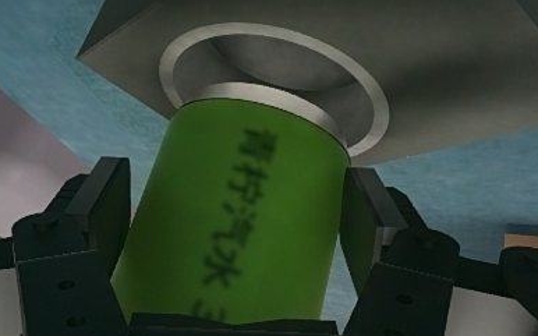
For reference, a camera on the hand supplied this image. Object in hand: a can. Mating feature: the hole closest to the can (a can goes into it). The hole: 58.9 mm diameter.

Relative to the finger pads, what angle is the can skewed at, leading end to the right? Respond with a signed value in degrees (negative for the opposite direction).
13.5
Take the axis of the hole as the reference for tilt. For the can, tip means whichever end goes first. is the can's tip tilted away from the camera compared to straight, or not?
no
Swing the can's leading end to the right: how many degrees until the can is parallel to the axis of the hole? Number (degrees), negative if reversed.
-0.2
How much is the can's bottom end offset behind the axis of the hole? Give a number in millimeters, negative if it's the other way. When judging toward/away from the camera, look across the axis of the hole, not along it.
10
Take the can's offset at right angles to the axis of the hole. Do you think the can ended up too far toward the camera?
No
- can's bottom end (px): (265, 127)
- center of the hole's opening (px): (270, 103)
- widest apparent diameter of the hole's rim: 207 px
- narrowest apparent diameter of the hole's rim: 112 px
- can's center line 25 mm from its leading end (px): (243, 203)
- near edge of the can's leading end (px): (276, 87)
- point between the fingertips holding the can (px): (236, 200)
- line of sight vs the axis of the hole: 57.6°
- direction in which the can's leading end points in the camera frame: [0.27, -0.86, 0.43]
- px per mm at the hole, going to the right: 3.5
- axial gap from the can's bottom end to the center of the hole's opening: 2 mm
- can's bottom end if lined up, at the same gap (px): (268, 109)
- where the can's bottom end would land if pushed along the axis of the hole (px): (267, 121)
